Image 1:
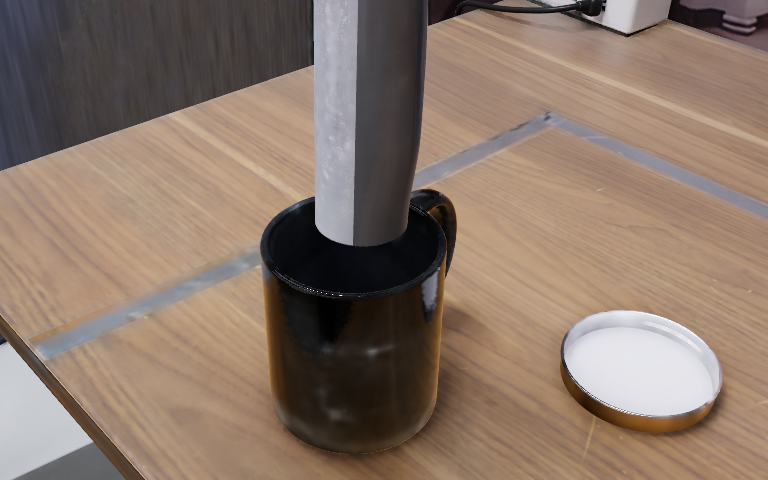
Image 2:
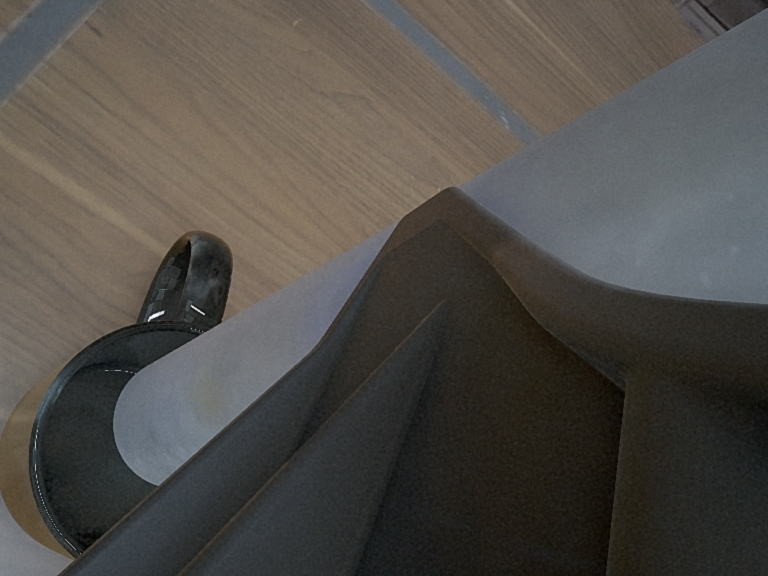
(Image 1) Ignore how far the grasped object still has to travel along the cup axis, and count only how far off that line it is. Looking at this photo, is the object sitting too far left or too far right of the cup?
It's sitting too far right.

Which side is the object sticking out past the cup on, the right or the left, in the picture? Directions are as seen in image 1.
right

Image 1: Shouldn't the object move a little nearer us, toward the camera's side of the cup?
Yes

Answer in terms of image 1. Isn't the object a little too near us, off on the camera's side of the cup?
No

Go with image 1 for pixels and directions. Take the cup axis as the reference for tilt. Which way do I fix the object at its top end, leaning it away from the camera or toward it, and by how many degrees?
Toward the camera, 2°

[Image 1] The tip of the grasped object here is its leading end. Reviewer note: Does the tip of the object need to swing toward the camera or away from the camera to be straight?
The tip needs to swing 2° away from the camera.

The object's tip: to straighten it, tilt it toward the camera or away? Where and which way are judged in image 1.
Away, by 2°.
